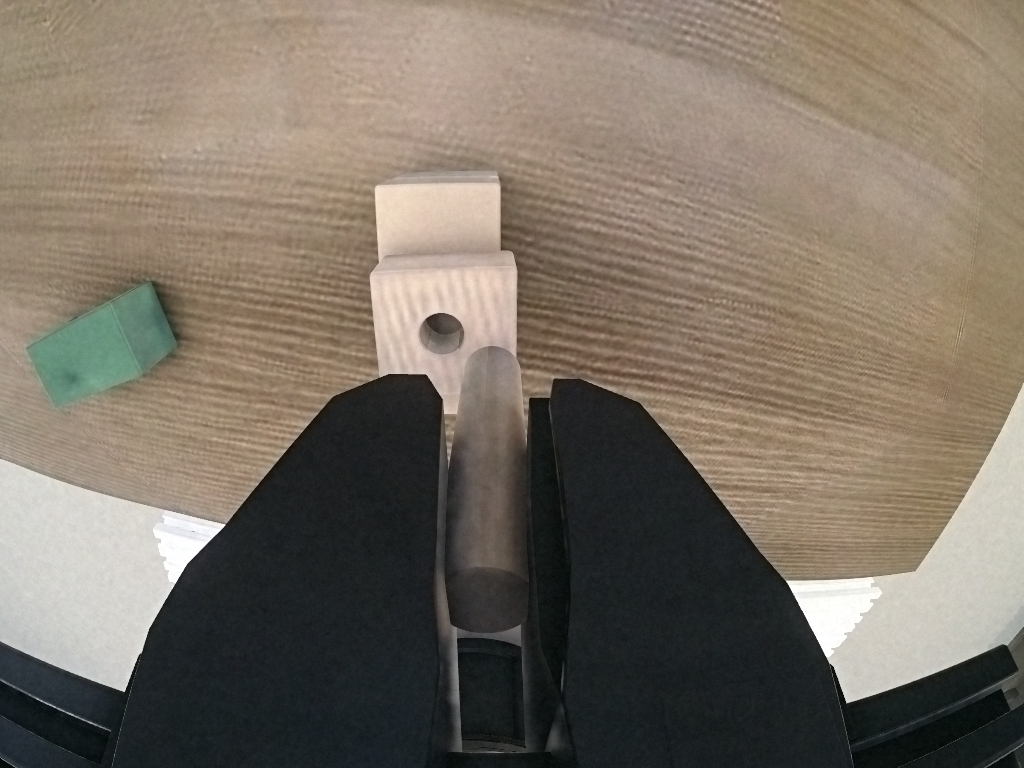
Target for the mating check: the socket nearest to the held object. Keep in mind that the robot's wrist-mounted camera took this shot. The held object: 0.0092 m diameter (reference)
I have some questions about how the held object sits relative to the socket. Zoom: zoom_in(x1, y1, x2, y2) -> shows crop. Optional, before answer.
zoom_in(310, 240, 590, 520)
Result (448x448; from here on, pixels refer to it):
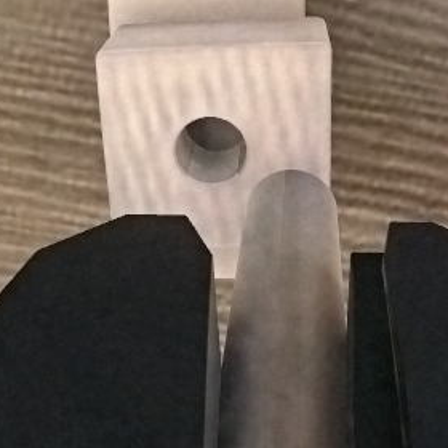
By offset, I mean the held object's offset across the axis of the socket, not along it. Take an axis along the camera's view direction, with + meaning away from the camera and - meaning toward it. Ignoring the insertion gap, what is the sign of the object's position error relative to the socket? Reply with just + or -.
-
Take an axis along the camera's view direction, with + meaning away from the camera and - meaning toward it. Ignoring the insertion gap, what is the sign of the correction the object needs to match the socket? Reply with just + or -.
+
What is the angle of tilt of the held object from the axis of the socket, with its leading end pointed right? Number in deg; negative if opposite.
2
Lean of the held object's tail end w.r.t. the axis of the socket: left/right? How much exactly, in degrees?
2° left
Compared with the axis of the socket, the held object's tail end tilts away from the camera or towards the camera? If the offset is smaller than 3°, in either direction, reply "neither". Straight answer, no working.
neither
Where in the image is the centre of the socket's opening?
(210, 152)
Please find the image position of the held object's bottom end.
(291, 210)
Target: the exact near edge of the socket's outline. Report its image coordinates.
(213, 118)
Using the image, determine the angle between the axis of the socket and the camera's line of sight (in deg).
22
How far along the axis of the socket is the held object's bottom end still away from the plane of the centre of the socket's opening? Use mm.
26.2 mm
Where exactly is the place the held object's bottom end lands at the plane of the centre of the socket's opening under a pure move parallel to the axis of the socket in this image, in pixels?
(289, 124)
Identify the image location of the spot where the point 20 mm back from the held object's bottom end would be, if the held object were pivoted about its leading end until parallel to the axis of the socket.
(294, 315)
